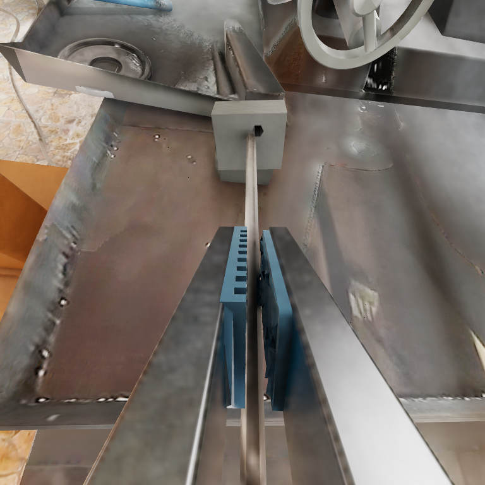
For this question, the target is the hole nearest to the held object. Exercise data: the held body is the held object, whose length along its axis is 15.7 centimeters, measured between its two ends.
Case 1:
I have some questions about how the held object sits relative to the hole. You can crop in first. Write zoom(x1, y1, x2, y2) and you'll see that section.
zoom(200, 90, 300, 190)
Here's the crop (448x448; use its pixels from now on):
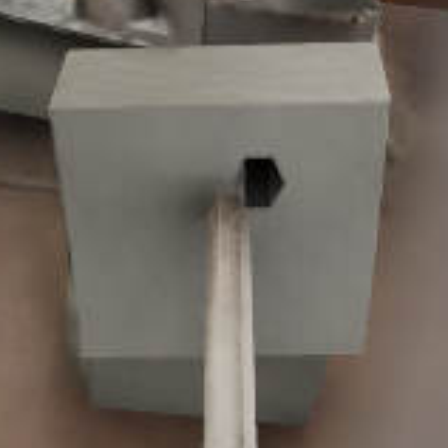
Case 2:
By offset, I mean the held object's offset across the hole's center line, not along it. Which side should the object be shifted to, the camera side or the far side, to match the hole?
The camera side, 2 mm.
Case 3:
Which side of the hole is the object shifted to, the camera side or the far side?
The far side, 2 mm.
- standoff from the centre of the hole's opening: 5 mm
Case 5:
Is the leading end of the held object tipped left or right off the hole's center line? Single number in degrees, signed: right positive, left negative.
-1
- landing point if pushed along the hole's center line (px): (229, 197)
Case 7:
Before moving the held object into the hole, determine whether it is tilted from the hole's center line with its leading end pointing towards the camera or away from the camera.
towards
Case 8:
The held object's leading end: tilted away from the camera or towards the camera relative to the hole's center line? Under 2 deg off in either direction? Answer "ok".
ok
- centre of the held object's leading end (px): (228, 213)
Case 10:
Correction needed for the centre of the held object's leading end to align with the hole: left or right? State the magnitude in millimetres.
right, 4 mm
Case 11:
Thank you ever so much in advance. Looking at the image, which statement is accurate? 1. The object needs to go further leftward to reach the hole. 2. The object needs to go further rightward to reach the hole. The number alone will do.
2
